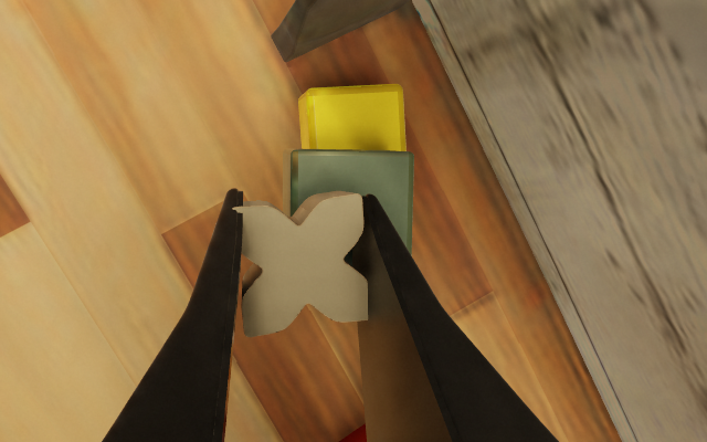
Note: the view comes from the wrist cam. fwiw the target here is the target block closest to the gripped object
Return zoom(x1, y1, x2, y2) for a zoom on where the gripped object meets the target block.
zoom(110, 60, 480, 430)
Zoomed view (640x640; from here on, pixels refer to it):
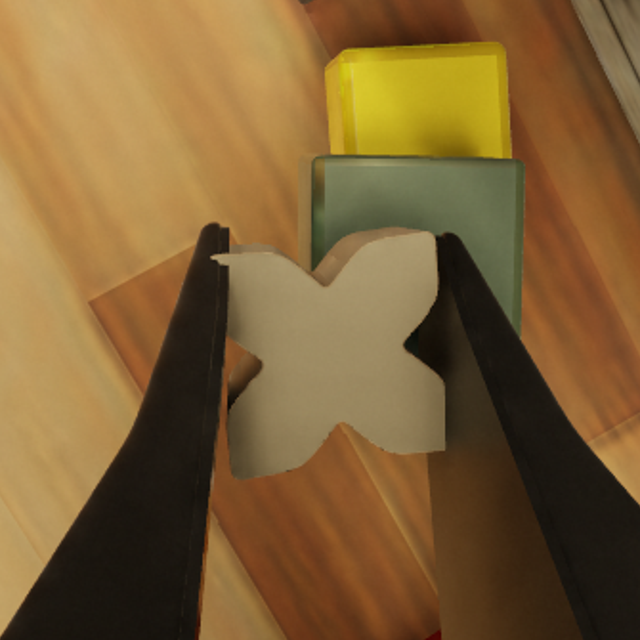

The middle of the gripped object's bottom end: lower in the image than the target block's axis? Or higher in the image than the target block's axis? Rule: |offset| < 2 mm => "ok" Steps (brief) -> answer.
Leading end at [317, 329], target block at [420, 265]
Gap along the axis ≈ 4.4 mm
Pushed straight on, it lands at [314, 323]
Its miss has a component of 55.7 px down in the image
Scale that way ≈ 7.26 px/mm
Offset = 55.7 / 7.26 = 7.7 mm
=> Lower

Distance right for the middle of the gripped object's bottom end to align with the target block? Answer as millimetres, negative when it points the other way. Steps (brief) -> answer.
Leading end at [317, 329], target block at [420, 265]
Gap along the axis ≈ 4.4 mm
Pushed straight on, it lands at [314, 323]
Its miss has a component of 106.1 px left
Scale that way ≈ 7.28 px/mm
Offset = 106.1 / 7.28 = 14.6 mm
=> +14.6

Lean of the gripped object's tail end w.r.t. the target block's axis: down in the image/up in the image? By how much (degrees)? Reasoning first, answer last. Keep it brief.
Leading end at [317, 329]
20 mm back along its center line: [330, 349]
If it were straight, that would be at [331, 357]
The difference has a component of 8.7 px up in the image
At about 8.64 px/mm, that's 8.7 / 8.64 = 1.0 mm
Its tail end leans asin(1.0 / 20) = 3° that way, so its leading end points down in the image
=> Up, 3 deg

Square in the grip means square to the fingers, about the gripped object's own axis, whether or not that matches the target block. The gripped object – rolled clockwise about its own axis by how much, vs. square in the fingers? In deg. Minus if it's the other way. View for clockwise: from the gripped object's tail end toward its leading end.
-9

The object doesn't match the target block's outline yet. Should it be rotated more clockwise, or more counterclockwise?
It should be rotated more clockwise.

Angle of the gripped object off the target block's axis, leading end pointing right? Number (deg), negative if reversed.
0
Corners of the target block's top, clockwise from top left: [312, 155], [528, 158], [522, 370], [311, 374]
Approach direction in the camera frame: [-0.17, -0.12, 0.98]
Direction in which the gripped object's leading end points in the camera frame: [-0.17, -0.07, 0.98]
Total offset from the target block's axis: 16.5 mm
